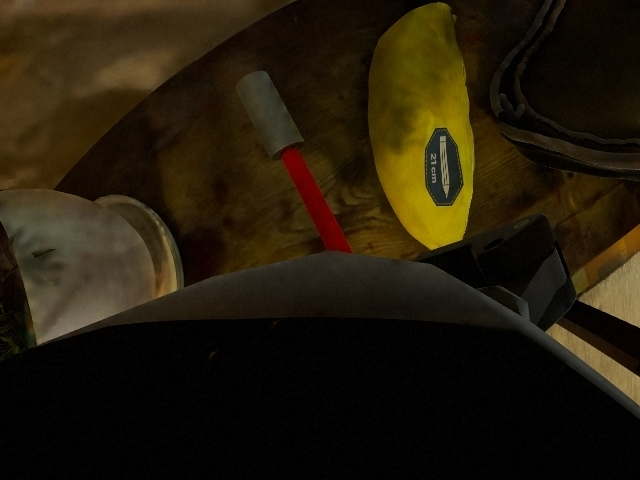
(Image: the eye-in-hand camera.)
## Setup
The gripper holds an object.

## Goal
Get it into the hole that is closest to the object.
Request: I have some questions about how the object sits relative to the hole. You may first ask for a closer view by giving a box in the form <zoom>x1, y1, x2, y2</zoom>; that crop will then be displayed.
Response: <zoom>260, 120, 360, 220</zoom>
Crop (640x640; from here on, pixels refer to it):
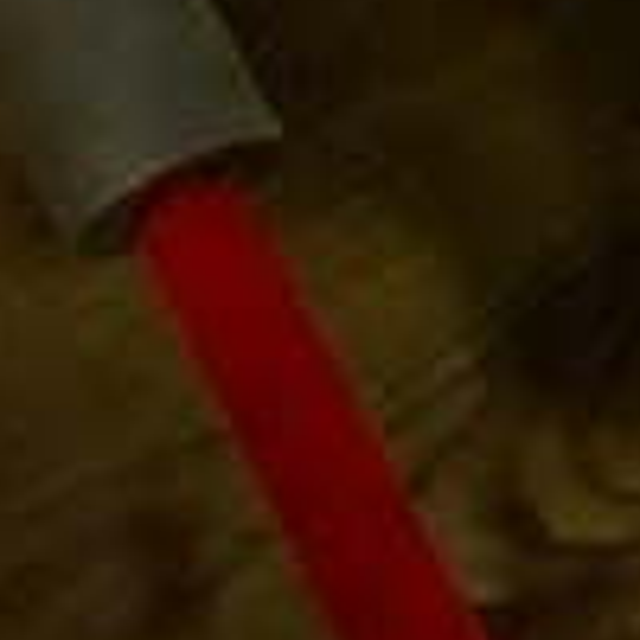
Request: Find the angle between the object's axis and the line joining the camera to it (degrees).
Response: 53°
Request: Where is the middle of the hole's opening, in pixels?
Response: (179, 200)
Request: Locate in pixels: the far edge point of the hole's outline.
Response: (188, 216)
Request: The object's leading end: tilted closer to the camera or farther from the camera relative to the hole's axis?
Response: farther
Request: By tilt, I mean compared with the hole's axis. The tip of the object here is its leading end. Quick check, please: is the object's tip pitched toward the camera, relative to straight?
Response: No
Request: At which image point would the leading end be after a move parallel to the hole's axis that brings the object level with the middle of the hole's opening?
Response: (175, 188)
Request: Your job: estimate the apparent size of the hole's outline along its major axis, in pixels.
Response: 133 px
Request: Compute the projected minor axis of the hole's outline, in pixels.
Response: 36 px
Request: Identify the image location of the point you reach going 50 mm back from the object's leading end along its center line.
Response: (393, 608)
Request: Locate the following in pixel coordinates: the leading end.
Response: (186, 208)
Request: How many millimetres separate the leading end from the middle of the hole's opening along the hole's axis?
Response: 2.4 mm
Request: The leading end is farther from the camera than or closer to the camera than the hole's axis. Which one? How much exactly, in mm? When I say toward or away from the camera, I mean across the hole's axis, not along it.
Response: Hard to tell from this view: probably between 9.0 mm closer and 1.0 mm farther. A closer look or another angle would help.
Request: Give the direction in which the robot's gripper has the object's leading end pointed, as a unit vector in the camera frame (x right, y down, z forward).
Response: [-0.42, -0.84, 0.34]
